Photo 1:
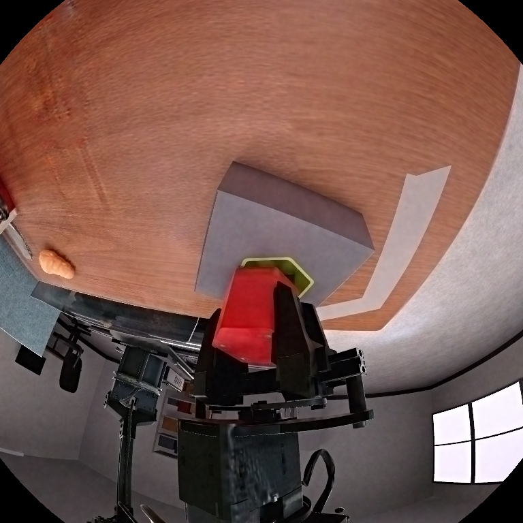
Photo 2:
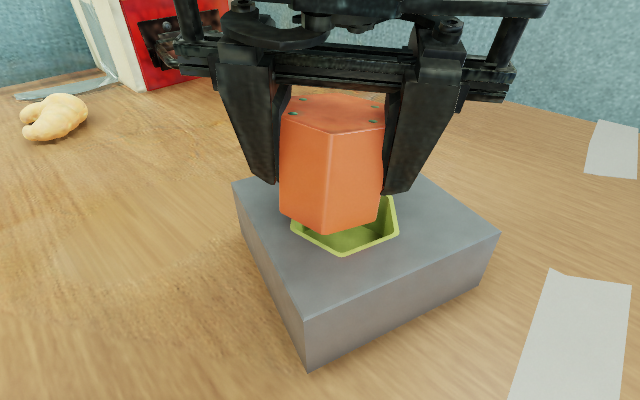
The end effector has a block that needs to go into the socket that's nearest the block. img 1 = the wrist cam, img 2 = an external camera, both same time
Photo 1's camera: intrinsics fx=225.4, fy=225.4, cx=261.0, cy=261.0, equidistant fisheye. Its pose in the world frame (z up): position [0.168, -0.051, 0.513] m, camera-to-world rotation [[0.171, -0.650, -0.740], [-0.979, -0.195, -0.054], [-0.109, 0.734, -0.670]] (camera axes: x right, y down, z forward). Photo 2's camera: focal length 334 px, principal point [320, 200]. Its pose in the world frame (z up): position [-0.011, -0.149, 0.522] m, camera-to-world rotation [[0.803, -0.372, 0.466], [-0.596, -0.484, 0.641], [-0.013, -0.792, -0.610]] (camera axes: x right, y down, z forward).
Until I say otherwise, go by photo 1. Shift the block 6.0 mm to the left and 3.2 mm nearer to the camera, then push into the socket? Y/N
No. That move goes the wrong way. Swing the block's back end 6° further from the camera, pivoting on its leading end. Move the block 6.0 mm to the right and 3.2 mm nearer to the camera. Then push it straight in.
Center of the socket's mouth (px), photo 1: [272, 283]
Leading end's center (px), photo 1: [261, 290]
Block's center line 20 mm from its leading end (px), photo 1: [257, 318]
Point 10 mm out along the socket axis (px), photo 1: [271, 297]
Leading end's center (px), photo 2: [327, 201]
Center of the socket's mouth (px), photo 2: [343, 212]
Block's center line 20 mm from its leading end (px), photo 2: [331, 158]
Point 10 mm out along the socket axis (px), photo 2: [343, 193]
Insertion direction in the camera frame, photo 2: [0.01, 0.79, 0.61]
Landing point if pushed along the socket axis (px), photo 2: [327, 209]
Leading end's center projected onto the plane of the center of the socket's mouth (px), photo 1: [262, 285]
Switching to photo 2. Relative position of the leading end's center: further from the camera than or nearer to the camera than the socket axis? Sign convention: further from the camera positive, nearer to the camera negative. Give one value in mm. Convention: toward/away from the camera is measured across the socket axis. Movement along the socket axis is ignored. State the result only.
1.8
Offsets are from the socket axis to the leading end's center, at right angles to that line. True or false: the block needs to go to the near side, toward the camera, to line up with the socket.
True
